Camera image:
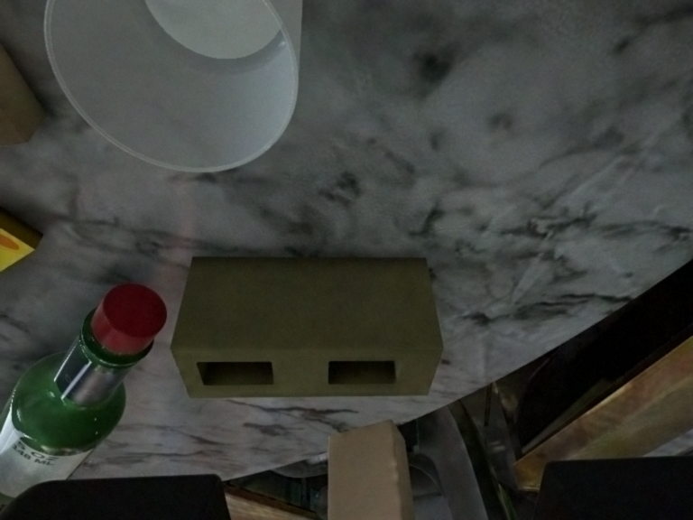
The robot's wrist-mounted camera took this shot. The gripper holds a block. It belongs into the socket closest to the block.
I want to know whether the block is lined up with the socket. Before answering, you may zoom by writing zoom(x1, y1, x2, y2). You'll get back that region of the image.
zoom(230, 280, 470, 520)
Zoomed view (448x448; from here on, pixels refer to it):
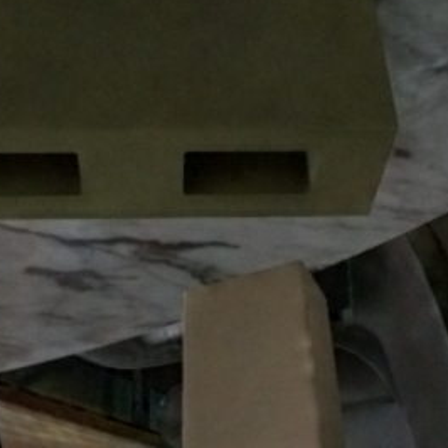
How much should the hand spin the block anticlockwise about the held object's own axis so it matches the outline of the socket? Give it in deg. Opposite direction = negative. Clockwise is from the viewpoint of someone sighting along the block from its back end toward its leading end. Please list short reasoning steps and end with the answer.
Across its leading end, its midline runs from (197, 309) to (314, 277)
Matched to the socket, that would run from (192, 293) to (317, 293)
So it's rolled about 25° anticlockwise
Final answer: -25
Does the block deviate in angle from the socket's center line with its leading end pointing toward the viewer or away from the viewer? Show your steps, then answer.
Leading end at (255, 293)
20 mm back along its center line: (261, 392)
If it were straight, that would be at (261, 400)
The difference has a component of 6.2 px toward the viewer
At about 1.84 px/mm, that's 6.2 / 1.84 = 3.4 mm
Its back end leans asin(3.4 / 20) = 10° that way, so its leading end points away from the viewer
Final answer: away
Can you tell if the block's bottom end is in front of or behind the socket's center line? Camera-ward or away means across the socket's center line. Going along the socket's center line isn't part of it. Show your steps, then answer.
Leading end at (255, 293), socket at (250, 173)
Gap along the axis ≈ 18.3 mm
Pushed straight in, it lands at (249, 209)
Its miss has a component of 35.7 px away from the viewer
Scale that way ≈ 2.42 px/mm
Offset = 35.7 / 2.42 = 14.8 mm
Final answer: behind
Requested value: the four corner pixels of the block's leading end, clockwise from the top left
(182, 289), (301, 257), (327, 297), (212, 327)
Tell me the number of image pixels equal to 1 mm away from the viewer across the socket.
2.6
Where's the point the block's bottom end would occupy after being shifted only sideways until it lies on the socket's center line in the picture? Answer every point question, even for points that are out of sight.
(255, 260)
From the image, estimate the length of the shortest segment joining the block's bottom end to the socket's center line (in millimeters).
14.8 mm
